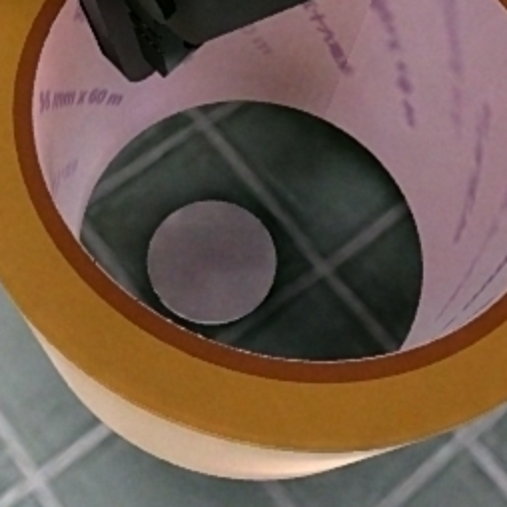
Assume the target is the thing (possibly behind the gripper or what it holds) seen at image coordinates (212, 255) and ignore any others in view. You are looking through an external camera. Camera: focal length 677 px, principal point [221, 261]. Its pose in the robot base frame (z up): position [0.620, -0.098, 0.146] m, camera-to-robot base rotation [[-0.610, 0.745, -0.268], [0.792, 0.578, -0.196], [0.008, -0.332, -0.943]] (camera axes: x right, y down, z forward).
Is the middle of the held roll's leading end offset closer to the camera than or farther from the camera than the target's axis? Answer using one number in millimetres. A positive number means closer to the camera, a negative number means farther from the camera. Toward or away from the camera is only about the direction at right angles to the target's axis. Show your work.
Bottom at [253, 247], target at [212, 255]
Gap along the axis ≈ 4.8 mm
Pushed straight on, it lands at [252, 255]
Its miss has a component of 3.4 px farther from the camera
Scale that way ≈ 4.28 px/mm
Offset = 3.4 / 4.28 = 0.8 mm
=> -0.8

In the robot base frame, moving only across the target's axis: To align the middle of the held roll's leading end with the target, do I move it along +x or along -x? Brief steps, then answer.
Move right ≈ -8.9 mm, along [-0.55, 0.83, 0.00]
Move farther from the camera ≈ -0.8 mm, along [-0.83, -0.55, 0.00]
x: -8.9 × -0.55 + -0.8 × -0.83 = 5.6 mm
=> +x

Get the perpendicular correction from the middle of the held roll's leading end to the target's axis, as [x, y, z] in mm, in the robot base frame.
[5.6, -6.9, 0.0]

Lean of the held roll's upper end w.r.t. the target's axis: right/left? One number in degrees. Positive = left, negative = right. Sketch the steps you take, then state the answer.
Bottom at [253, 247]
50 mm back along its center line: [298, 116]
If it were straight, that would be at [272, 125]
The difference has a component of 25.9 px right
At about 6.96 px/mm, that's 25.9 / 6.96 = 3.7 mm
Its upper end leans asin(3.7 / 50) = 4° that way, so its bottom points left
=> -4

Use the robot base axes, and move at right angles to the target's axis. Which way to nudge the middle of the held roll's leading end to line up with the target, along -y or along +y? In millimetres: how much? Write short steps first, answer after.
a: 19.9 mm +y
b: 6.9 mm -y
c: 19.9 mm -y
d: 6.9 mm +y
Move right ≈ -8.9 mm, along [-0.55, 0.83, 0.00]
Move farther from the camera ≈ -0.8 mm, along [-0.83, -0.55, 0.00]
y: -8.9 × 0.83 + -0.8 × -0.55 = -6.9 mm
=> b

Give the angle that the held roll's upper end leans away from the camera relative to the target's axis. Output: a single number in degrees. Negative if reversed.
2

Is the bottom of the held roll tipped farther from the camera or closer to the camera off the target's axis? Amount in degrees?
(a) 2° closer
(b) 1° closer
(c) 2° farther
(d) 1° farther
a

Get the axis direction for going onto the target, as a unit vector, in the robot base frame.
[0.00, 0.00, -1.00]

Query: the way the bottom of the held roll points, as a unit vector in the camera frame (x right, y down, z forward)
[-0.09, 0.36, 0.93]

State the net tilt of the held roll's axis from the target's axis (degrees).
5°
